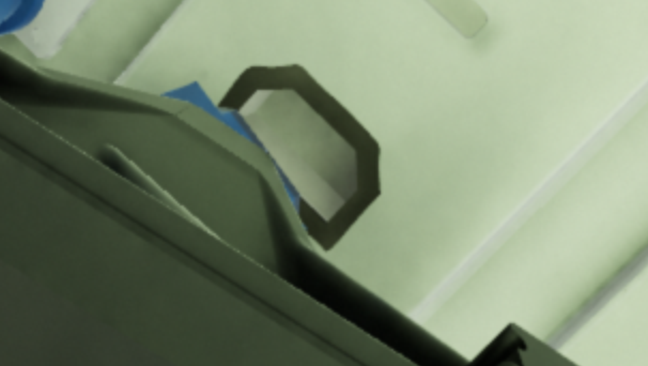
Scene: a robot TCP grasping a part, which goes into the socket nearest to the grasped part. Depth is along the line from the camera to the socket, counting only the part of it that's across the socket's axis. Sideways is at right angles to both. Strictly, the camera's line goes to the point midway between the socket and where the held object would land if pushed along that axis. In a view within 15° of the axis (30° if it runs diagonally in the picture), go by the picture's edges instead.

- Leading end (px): (244, 171)
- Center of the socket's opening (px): (299, 147)
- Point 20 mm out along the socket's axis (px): (247, 174)
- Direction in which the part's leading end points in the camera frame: [0.39, -0.18, 0.90]
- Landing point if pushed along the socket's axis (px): (285, 150)
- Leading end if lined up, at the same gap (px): (258, 168)
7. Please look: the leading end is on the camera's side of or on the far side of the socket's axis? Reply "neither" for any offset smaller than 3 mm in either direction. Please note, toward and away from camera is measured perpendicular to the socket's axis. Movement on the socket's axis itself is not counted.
neither
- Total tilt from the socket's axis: 0 degrees
